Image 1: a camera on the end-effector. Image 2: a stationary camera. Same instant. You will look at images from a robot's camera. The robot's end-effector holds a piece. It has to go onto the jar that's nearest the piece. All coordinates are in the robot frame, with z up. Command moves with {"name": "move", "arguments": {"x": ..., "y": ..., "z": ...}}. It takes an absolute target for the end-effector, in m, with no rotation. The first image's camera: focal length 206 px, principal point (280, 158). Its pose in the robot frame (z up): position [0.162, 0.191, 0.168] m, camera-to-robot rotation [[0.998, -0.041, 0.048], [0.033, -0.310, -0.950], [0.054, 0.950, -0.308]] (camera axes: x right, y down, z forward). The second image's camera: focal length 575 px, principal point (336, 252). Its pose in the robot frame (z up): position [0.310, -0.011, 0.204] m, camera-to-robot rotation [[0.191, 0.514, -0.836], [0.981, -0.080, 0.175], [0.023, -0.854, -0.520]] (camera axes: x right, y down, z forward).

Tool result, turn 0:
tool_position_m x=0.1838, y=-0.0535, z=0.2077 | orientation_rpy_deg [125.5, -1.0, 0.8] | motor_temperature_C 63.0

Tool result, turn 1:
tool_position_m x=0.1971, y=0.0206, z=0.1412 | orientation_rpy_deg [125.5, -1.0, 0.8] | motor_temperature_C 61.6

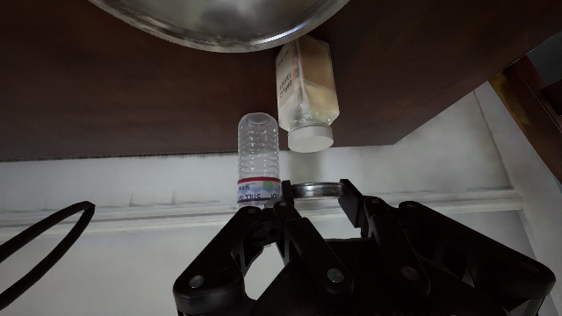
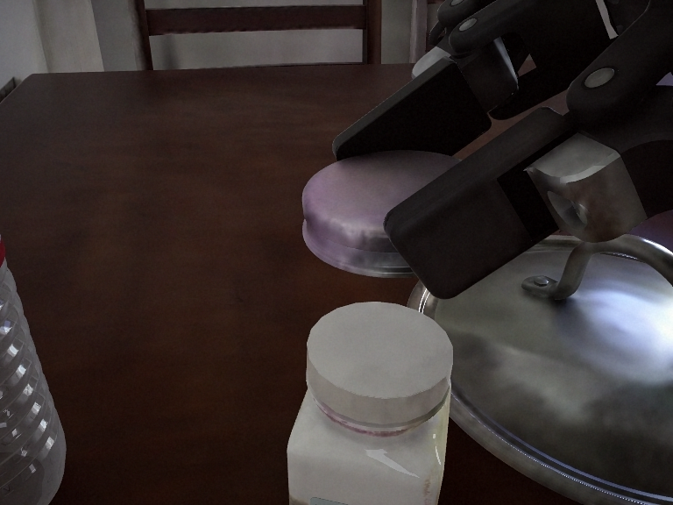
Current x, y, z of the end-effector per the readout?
x=0.1971, y=0.0206, z=0.1412

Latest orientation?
[125.5, -1.0, 0.8]
